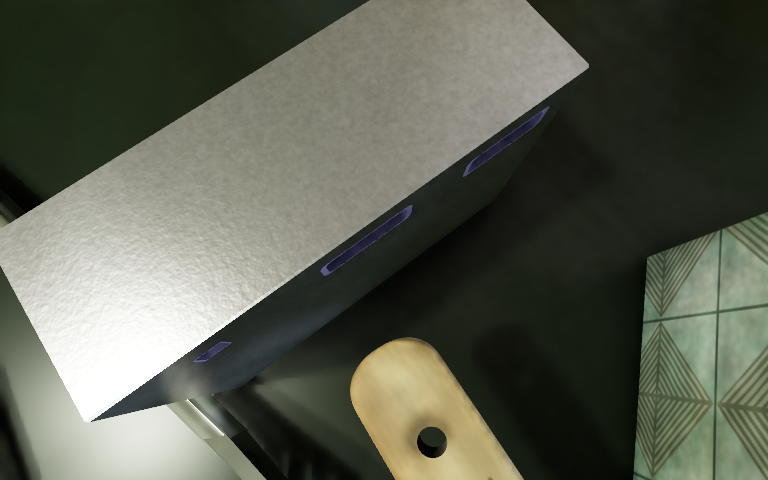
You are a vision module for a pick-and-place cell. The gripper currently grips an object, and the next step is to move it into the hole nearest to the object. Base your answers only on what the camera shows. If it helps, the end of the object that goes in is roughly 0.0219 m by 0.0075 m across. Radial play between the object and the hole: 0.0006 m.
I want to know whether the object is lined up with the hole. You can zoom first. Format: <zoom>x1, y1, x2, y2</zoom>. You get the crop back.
<zoom>150, 110, 520, 480</zoom>
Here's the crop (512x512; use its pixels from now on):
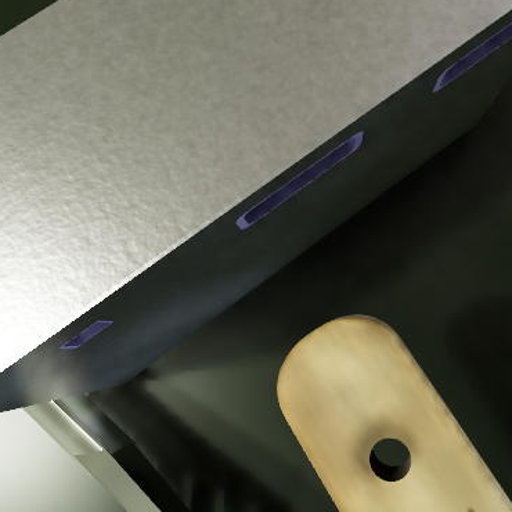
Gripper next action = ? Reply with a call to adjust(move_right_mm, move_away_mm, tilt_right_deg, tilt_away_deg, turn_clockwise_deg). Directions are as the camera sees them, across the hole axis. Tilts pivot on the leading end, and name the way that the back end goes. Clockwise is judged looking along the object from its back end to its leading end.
adjust(12.9, 1.2, 3, -1, 10)
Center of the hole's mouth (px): (301, 181)
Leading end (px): (314, 330)
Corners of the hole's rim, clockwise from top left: (242, 215), (356, 134), (354, 149), (248, 225)
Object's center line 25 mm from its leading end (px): (403, 471)
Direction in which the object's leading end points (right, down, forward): [-0.55, -0.81, 0.19]
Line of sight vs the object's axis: 90°
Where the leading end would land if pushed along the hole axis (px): (238, 225)
